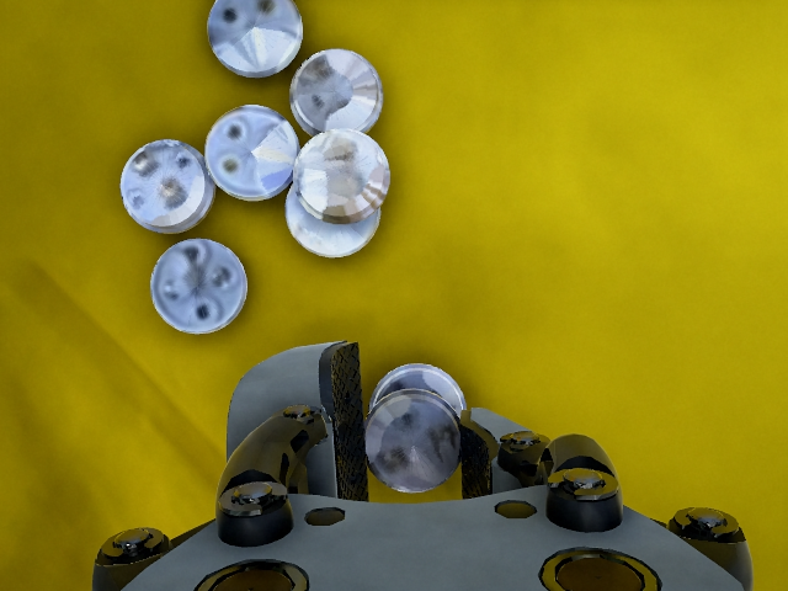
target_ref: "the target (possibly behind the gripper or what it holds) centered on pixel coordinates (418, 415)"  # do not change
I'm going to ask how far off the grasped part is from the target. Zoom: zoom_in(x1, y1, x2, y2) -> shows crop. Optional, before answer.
zoom_in(240, 340, 490, 590)
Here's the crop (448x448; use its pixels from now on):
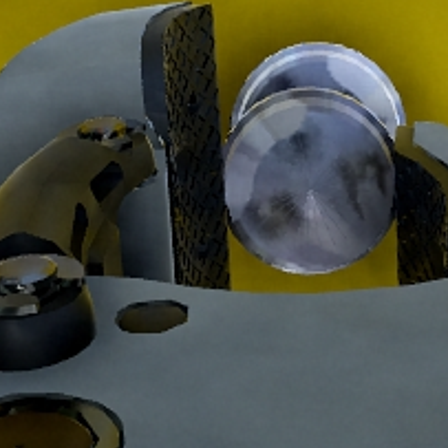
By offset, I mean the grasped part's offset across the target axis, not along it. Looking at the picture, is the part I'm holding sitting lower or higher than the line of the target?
lower
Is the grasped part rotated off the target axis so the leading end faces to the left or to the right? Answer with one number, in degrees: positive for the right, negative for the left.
0
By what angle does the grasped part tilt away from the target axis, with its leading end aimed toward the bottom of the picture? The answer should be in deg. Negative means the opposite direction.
-4
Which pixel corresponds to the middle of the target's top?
(318,135)
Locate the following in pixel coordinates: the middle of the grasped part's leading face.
(309,177)
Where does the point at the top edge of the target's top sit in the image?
(318,53)
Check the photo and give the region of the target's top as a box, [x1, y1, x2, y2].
[238, 55, 398, 215]
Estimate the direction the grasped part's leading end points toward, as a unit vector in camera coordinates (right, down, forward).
[0.01, -0.04, 1.00]
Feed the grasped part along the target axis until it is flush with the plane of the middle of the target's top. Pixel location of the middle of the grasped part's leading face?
(308,172)
